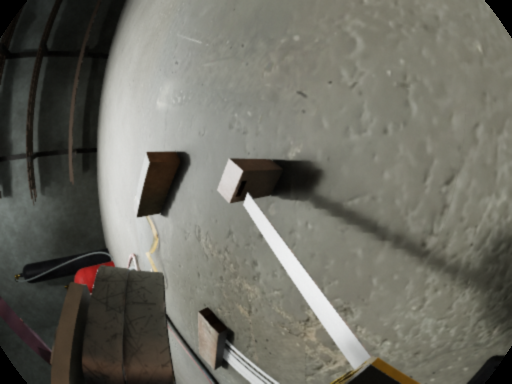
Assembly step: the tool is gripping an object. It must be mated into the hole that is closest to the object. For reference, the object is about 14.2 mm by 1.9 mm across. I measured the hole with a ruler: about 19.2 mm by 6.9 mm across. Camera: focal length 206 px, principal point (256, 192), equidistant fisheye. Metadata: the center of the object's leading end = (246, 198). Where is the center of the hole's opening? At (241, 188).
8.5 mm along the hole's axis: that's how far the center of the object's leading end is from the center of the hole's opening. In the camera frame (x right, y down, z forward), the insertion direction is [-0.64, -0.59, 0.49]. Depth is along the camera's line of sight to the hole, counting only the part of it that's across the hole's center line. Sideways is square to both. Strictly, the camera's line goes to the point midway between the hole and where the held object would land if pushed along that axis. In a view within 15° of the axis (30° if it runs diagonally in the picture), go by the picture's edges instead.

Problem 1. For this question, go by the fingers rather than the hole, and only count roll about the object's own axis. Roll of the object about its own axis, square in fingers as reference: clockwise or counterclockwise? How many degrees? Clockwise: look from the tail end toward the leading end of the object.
Unclear from this view: somewhere between 15 degrees clockwise and 15 degrees counterclockwise. I'd look again from closer, or from another side.
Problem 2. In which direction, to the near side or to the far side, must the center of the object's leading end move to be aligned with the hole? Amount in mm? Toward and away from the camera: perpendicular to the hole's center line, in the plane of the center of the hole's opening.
near side, 5.7 mm
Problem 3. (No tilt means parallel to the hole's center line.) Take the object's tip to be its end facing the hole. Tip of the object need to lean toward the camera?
Yes
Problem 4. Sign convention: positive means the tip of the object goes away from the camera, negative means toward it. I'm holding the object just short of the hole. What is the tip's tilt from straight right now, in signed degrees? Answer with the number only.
24
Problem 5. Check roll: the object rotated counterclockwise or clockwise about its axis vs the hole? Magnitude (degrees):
Unclear from this view: probably between 16 degrees clockwise and 14 degrees counterclockwise. A closer look or another angle would help.
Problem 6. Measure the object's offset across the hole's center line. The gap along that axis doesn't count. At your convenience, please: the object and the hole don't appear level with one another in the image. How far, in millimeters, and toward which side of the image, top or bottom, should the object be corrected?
Toward the top, 3.4 mm
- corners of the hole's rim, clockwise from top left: (242, 180), (247, 180), (240, 196), (235, 197)
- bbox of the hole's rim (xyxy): [235, 180, 247, 197]
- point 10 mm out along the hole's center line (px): (247, 195)
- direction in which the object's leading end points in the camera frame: [-0.38, -0.47, 0.80]
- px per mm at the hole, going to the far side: 0.6
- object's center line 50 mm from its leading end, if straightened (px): (281, 233)
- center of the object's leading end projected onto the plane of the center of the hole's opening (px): (240, 193)
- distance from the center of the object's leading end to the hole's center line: 6.7 mm
